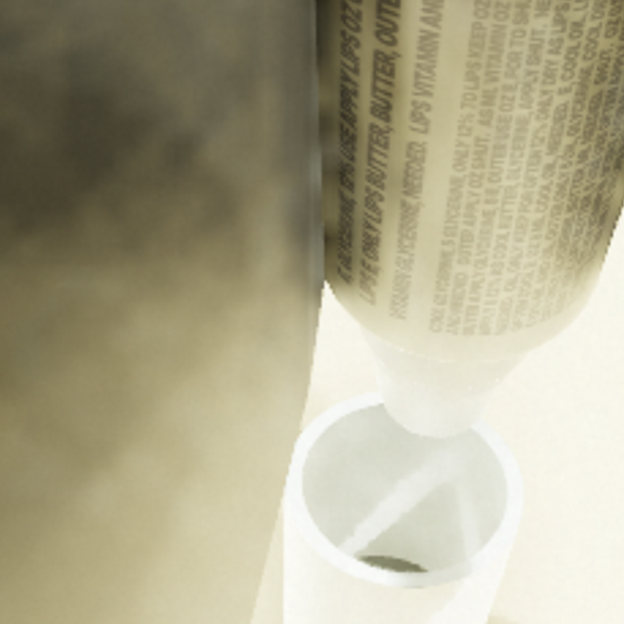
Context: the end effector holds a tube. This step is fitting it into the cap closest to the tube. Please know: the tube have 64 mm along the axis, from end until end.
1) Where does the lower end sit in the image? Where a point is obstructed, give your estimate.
(434, 394)

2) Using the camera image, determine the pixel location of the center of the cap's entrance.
(405, 484)

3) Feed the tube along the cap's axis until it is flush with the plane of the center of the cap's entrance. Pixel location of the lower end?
(427, 430)

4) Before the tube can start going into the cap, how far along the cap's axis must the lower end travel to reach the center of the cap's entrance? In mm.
3.8 mm

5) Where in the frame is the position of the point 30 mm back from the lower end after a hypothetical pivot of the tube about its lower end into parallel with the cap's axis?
(506, 20)

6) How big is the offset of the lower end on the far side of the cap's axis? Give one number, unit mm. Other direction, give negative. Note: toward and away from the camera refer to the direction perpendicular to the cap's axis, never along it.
4.5

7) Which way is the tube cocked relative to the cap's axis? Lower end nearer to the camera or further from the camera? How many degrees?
Further, 7 deg

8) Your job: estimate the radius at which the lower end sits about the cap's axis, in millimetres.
4.6 mm
